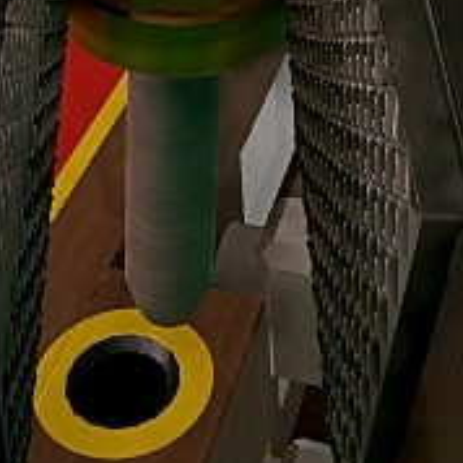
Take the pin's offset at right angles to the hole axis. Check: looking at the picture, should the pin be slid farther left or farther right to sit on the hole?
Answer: Farther left

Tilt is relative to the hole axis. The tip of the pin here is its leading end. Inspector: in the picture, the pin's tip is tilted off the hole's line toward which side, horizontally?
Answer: Left

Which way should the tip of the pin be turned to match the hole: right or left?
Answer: Right
